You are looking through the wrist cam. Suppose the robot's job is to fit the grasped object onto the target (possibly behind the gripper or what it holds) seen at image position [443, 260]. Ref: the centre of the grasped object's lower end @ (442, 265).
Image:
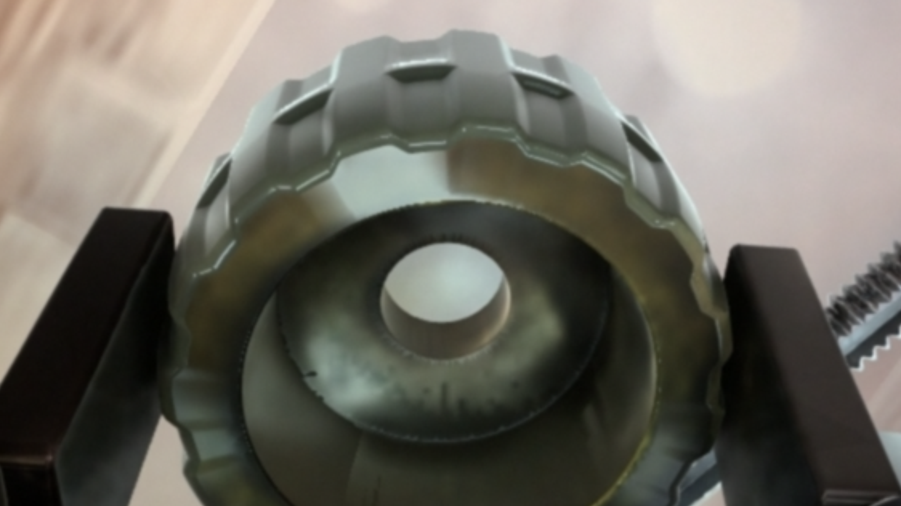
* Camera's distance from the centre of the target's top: 14.2 cm

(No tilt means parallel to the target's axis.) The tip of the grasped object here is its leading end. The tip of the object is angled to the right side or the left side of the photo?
It is angled to the left side.

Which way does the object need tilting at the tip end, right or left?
Right

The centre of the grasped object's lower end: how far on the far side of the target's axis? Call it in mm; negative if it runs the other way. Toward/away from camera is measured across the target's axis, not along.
-1
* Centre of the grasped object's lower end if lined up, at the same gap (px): (443, 269)

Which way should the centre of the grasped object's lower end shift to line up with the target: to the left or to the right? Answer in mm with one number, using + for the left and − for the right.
0
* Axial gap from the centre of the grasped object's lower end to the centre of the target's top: 3 mm
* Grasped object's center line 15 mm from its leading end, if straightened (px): (443, 314)
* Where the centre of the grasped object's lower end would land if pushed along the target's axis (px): (442, 256)
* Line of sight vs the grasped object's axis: 26°
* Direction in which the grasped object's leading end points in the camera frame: [-0.10, -0.35, 0.93]
